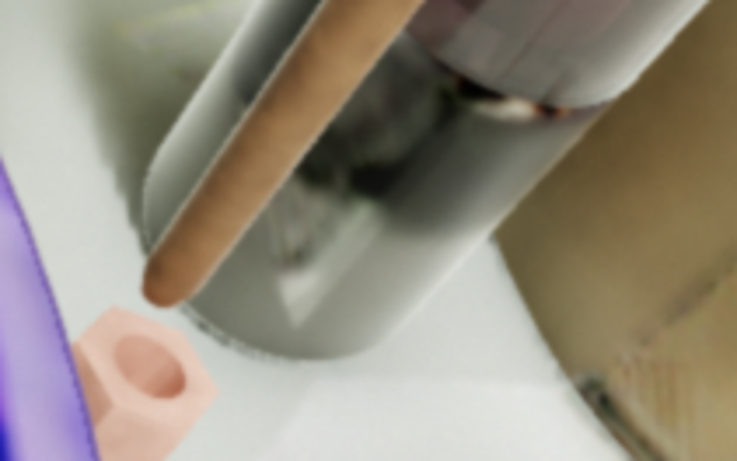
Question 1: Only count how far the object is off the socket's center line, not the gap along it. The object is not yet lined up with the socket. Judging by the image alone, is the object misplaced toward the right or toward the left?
Toward the left

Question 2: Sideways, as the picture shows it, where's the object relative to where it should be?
Too far left

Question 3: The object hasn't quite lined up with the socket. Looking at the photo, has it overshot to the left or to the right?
It has overshot to the left.

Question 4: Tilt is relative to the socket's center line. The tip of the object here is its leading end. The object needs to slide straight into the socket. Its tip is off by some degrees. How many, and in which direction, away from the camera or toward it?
8 degrees, away from the camera.

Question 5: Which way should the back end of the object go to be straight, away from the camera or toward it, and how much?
Away from the camera, 8 degrees.

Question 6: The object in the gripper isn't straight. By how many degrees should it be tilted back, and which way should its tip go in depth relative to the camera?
8°, tip toward the camera

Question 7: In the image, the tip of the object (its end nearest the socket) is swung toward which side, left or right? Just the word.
right

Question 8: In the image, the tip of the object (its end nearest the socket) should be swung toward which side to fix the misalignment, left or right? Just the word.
left

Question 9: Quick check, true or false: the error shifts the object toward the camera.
False

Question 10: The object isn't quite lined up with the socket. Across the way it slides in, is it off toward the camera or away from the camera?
away
